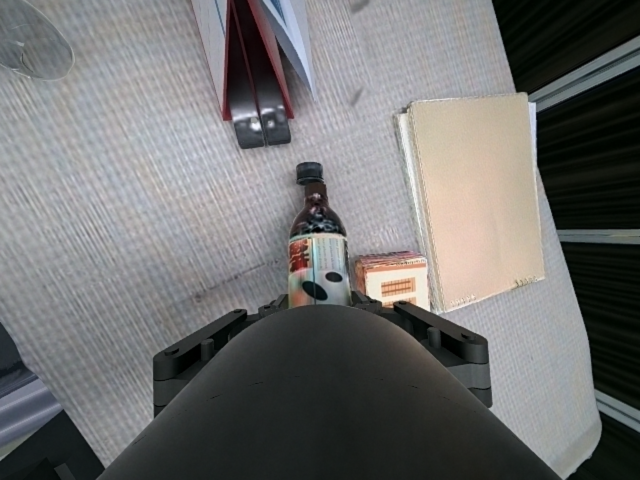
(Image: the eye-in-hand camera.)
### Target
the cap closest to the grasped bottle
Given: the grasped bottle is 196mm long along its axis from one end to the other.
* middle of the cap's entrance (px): [310, 182]
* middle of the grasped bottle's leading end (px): [315, 187]
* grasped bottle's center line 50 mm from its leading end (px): [317, 231]
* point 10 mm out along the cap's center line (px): [310, 191]
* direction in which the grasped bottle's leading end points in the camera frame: [-0.04, -0.97, 0.22]
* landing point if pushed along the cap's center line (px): [315, 182]
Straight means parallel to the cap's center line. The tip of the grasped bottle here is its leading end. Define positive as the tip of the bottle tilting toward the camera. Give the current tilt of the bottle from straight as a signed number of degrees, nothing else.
-15
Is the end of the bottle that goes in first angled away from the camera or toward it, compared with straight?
away
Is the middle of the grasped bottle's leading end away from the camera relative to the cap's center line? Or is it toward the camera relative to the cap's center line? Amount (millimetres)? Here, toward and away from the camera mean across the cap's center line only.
Hard to tell from this view: probably between 4.0 mm toward and 13.0 mm away. A closer look or another angle would help.
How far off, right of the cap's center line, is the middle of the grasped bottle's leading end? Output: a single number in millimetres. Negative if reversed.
6.0
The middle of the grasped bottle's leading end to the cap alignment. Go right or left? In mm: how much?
left, 6.0 mm
